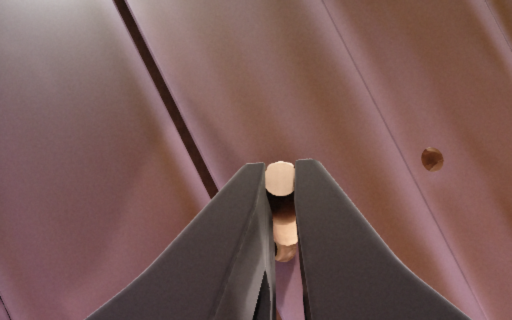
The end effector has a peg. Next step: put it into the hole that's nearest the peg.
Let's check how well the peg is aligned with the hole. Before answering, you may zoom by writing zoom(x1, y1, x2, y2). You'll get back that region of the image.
zoom(210, 100, 400, 290)
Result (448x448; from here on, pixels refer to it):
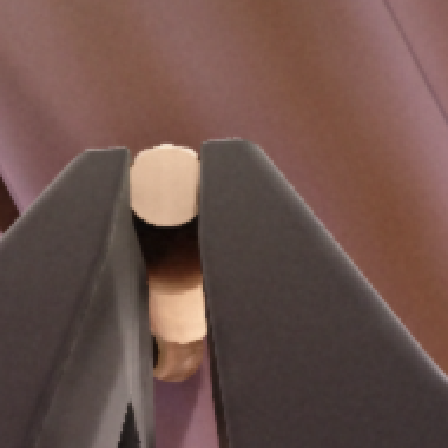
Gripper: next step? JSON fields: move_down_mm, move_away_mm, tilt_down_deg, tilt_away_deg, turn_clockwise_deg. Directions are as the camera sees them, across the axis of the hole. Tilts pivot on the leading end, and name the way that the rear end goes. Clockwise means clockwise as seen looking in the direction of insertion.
{"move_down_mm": 2.9, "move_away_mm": 0.4, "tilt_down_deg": 13, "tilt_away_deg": 18, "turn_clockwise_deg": 0}
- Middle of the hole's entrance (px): (172, 348)
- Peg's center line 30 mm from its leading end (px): (167, 186)
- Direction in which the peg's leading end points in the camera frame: [0.08, 0.35, 0.93]
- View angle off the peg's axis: 13.3 degrees
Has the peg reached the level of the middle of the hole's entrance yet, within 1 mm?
No
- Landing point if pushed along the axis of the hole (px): (162, 313)
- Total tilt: 21.9 degrees
